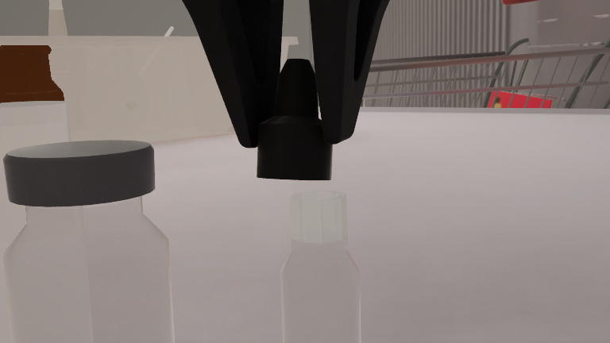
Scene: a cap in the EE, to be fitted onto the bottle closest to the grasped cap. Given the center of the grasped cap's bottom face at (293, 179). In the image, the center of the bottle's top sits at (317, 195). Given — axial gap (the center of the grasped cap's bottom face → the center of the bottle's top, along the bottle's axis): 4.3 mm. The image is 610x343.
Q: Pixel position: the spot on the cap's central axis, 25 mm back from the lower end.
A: (296, 77)
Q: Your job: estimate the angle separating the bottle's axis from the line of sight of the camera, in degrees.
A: 78.8°
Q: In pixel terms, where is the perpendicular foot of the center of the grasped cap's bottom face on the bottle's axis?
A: (317, 178)
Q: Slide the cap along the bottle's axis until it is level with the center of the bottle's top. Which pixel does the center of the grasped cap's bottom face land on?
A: (294, 196)
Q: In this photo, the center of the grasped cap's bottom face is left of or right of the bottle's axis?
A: Left
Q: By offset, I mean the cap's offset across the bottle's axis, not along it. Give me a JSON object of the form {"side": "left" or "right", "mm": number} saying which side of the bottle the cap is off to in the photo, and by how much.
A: {"side": "left", "mm": 5.7}
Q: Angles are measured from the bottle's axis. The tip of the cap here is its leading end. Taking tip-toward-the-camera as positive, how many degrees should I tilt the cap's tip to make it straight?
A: -8.1 degrees
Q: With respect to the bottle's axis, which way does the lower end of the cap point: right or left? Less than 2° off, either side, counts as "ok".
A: Left
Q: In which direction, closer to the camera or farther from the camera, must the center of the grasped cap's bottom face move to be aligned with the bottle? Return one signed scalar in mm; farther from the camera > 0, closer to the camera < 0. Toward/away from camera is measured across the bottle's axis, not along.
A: 0.4
